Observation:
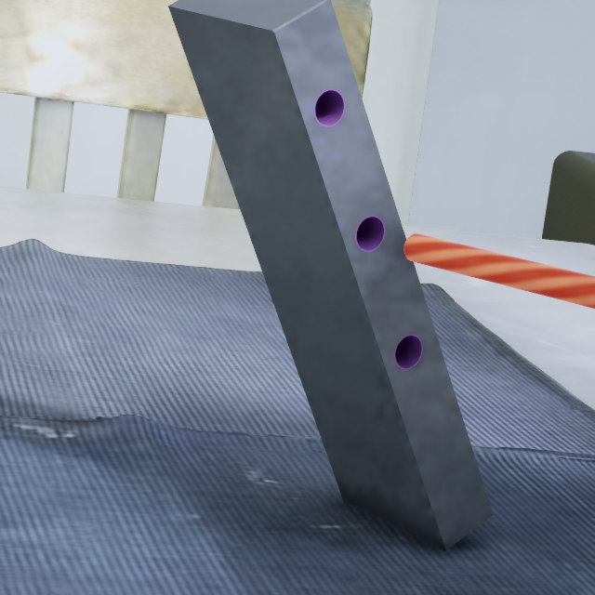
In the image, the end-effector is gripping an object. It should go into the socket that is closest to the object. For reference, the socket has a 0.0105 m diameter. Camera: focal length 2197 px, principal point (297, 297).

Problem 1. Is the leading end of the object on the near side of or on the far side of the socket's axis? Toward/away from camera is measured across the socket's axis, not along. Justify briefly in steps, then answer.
Leading end at (414, 247), socket at (370, 233)
Gap along the axis ≈ 15.5 mm
Pushed straight in, it lands at (382, 236)
Its miss has a component of 12.3 px to the far side
Scale that way ≈ 2.5 px/mm
Offset = 12.3 / 2.5 = 4.9 mm
Final answer: far side

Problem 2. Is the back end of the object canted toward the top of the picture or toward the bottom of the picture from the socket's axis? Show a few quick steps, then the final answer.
Leading end at (414, 247)
50 mm back along its center line: (526, 275)
If it were straight, that would be at (525, 284)
The difference has a component of 9.4 px toward the top of the picture
At about 3.55 px/mm, that's 9.4 / 3.55 = 2.6 mm
Its back end leans asin(2.6 / 50) = 3° that way, so its leading end points toward the bottom of the picture
Final answer: up

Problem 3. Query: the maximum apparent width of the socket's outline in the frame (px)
35

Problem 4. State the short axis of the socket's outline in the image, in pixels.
26

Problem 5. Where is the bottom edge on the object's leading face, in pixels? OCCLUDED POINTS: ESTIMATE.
(410, 260)

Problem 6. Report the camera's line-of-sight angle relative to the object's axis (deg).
41

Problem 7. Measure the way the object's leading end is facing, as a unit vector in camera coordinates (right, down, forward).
[-0.59, -0.18, 0.78]

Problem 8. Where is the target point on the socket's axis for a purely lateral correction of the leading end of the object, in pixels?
(402, 244)
